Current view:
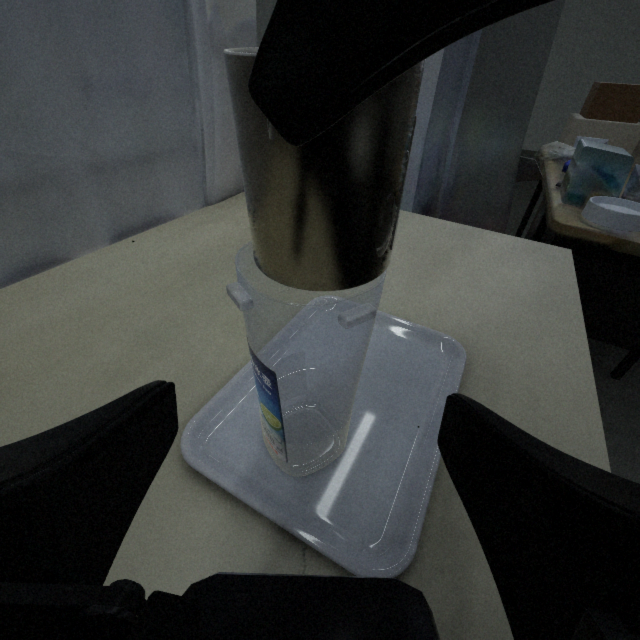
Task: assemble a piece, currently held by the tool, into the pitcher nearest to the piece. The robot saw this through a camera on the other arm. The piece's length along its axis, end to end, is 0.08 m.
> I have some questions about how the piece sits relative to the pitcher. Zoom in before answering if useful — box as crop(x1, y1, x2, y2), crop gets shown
crop(160, 10, 460, 310)
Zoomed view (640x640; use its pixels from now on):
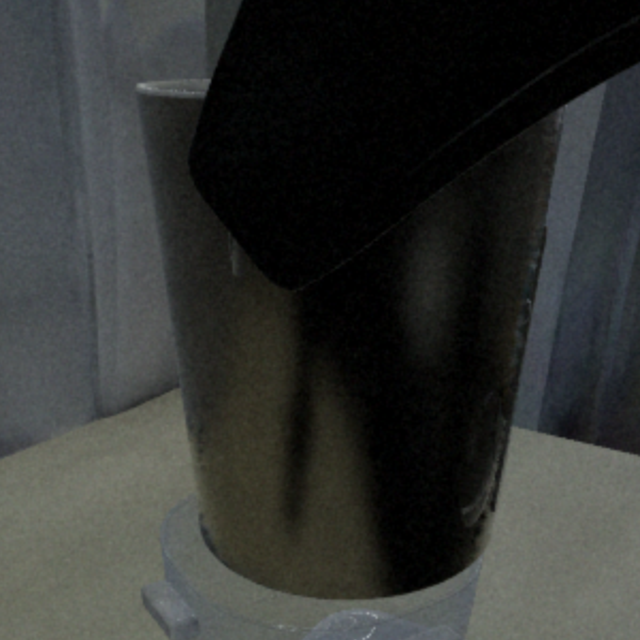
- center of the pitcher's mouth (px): (320, 533)
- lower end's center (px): (346, 515)
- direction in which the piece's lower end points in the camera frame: [-0.01, 0.75, 0.66]
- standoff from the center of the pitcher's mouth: 6.4 mm
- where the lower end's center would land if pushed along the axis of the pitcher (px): (345, 539)

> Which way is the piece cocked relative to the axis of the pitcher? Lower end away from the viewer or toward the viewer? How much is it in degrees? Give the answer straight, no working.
3° away

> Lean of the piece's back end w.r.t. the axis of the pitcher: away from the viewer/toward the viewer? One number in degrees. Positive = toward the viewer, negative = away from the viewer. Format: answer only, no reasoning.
3

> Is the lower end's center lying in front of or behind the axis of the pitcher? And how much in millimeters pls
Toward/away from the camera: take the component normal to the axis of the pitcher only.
2.4 mm in front

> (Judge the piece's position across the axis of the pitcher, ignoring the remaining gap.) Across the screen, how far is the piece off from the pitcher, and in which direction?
6.2 mm to the right

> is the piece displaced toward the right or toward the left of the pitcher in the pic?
toward the right
